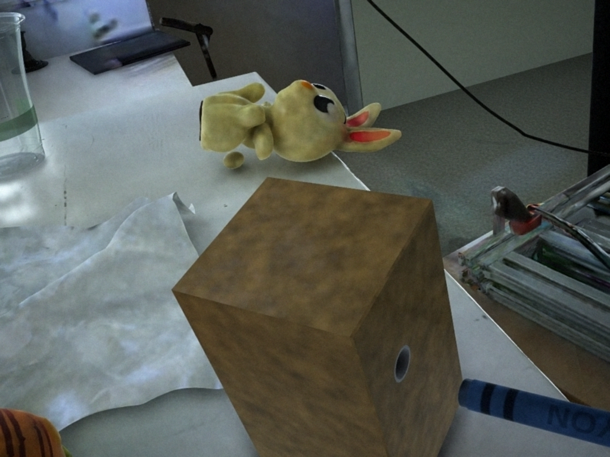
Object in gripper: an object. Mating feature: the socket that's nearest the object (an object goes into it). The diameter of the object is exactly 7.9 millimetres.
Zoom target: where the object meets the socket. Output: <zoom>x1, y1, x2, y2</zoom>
<zoom>300, 147, 610, 457</zoom>
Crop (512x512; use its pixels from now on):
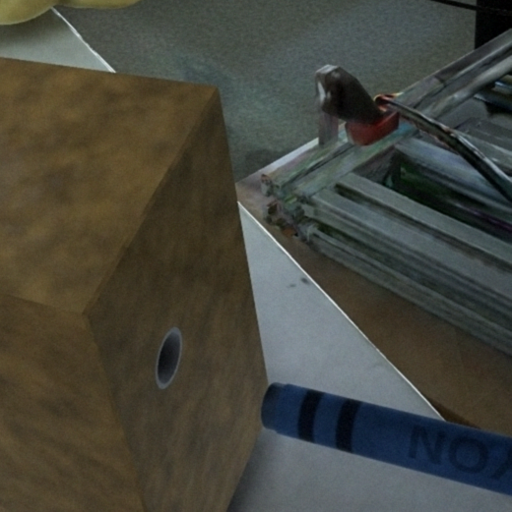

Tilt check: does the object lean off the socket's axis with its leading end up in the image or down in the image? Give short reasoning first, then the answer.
Leading end at (268, 405)
30 mm back along its center line: (469, 456)
If it were straight, that would be at (470, 462)
The difference has a component of 6.4 px up in the image
At about 7.13 px/mm, that's 6.4 / 7.13 = 0.9 mm
Its tail end leans asin(0.9 / 30) = 2° that way, so its leading end points down in the image
So: Down

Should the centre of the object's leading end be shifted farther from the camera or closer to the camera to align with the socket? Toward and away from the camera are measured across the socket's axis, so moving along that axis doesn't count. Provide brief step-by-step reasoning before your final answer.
Leading end at (268, 405), socket at (169, 358)
Gap along the axis ≈ 18.5 mm
Pushed straight in, it lands at (160, 374)
Its miss has a component of 4.0 px closer to the camera
Scale that way ≈ 2.19 px/mm
Offset = 4.0 / 2.19 = 1.8 mm
So: Farther

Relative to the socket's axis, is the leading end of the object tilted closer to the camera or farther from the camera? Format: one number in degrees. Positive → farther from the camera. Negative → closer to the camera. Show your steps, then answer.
Leading end at (268, 405)
30 mm back along its center line: (469, 456)
If it were straight, that would be at (470, 462)
The difference has a component of 1.4 px closer to the camera
At about 0.87 px/mm, that's 1.4 / 0.87 = 1.6 mm
Its tail end leans asin(1.6 / 30) = 3° that way, so its leading end points farther from the camera
So: 3
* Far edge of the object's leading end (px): (276, 406)
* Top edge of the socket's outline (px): (175, 332)
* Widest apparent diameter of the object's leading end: 48 px
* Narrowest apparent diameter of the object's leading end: 16 px
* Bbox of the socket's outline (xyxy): [157, 332, 180, 384]
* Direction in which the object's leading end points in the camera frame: [-0.82, -0.11, 0.56]
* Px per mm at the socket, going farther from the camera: 2.2
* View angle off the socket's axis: 69 deg
